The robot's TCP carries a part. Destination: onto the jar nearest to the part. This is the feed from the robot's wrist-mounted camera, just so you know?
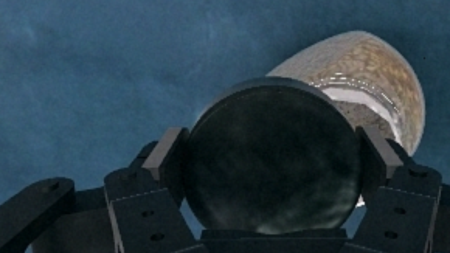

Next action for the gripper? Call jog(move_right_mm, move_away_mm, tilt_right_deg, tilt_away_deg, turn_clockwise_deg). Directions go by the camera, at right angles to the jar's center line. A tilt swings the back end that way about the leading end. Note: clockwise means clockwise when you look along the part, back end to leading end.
jog(26.9, 13.7, -6, 4, 0)
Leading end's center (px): [272, 158]
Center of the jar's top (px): [338, 156]
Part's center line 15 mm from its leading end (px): [272, 176]
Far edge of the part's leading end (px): [273, 232]
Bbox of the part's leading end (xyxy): [188, 76, 356, 232]
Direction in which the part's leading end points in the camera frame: [-0.01, -0.23, 0.97]
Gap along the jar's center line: 30.0 mm
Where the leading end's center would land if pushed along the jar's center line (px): [278, 126]
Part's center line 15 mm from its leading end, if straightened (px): [268, 178]
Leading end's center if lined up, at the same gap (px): [343, 193]
